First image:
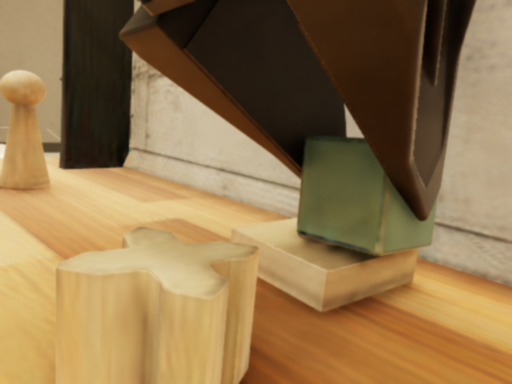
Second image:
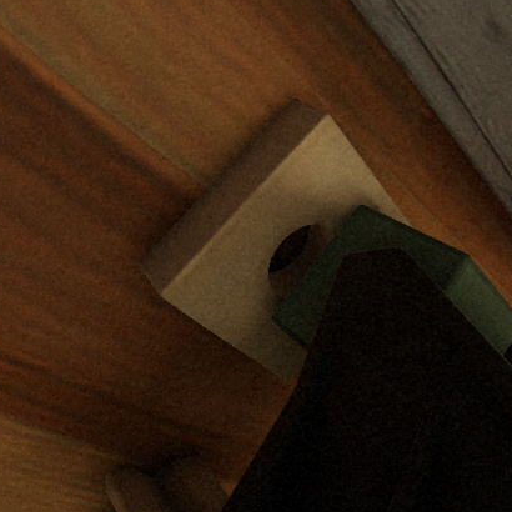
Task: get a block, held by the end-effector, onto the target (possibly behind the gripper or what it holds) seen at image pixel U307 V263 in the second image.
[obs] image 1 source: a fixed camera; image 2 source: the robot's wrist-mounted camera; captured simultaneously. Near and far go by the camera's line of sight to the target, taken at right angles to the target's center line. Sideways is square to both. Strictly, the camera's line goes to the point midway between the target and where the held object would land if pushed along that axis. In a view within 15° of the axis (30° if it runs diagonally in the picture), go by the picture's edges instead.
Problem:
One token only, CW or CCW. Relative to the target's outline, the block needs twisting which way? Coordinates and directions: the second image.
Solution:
CW
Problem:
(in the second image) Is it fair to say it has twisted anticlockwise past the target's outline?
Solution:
Yes
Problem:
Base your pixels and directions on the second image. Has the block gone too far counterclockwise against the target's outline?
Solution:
Yes
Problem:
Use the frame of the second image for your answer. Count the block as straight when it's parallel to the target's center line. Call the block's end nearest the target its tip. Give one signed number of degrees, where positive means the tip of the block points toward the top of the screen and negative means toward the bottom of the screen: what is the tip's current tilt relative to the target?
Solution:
-3
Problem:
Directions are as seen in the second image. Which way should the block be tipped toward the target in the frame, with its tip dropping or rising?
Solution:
rising
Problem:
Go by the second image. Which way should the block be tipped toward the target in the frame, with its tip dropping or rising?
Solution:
rising
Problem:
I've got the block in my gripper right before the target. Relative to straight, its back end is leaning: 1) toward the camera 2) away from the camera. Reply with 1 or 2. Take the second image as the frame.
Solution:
1
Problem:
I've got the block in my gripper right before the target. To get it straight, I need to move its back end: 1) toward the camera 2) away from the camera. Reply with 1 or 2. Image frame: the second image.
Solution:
2
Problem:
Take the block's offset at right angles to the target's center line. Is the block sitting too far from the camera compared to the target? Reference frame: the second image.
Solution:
Yes
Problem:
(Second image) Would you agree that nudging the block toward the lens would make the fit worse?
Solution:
No
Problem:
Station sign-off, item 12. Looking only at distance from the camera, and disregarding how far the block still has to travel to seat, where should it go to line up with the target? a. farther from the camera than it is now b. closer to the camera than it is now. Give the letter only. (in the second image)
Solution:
b
